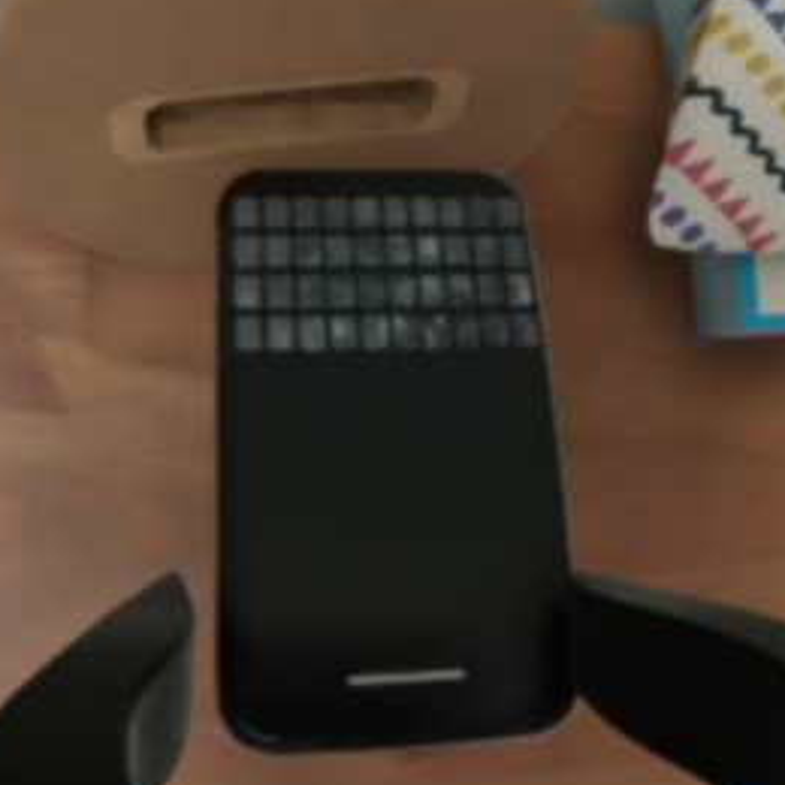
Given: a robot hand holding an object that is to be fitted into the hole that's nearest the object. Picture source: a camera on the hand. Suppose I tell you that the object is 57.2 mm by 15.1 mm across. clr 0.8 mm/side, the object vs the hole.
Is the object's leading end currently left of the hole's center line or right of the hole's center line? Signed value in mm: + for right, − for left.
+11
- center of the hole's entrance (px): (292, 115)
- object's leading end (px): (367, 181)
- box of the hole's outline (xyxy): [145, 77, 437, 153]
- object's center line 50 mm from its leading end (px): (388, 442)
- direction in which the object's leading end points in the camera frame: [0.00, -0.89, 0.45]
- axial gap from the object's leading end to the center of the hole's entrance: 20 mm
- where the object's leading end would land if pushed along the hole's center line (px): (346, 99)
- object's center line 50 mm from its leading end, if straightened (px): (428, 434)
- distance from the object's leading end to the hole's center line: 11 mm
